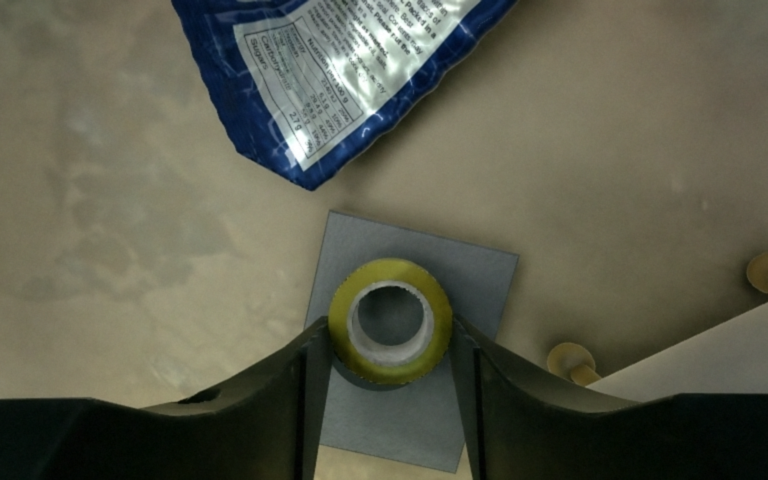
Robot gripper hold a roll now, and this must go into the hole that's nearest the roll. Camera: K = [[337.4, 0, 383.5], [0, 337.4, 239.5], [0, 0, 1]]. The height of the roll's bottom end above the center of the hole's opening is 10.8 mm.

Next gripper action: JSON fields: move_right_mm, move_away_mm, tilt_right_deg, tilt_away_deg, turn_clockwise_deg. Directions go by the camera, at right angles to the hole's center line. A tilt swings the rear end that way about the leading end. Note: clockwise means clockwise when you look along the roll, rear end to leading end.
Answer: {"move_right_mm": -4.7, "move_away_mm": 16.8, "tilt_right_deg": 2, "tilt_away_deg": 6, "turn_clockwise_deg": 0}

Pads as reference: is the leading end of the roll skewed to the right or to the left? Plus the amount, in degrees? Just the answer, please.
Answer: Left, 0.1°

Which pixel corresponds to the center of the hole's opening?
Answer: (380, 339)

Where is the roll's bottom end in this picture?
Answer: (390, 313)

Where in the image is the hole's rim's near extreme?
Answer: (380, 284)

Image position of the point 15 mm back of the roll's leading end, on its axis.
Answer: (390, 322)

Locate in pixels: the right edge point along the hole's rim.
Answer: (436, 338)

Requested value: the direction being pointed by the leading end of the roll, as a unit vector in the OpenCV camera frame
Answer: [0.03, -0.02, 1.00]

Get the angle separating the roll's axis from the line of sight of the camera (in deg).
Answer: 13.4°

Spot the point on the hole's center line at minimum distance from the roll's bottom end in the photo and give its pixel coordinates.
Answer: (380, 349)

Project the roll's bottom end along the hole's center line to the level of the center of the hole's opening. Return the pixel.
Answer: (390, 305)

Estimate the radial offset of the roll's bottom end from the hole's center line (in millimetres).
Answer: 17.5 mm
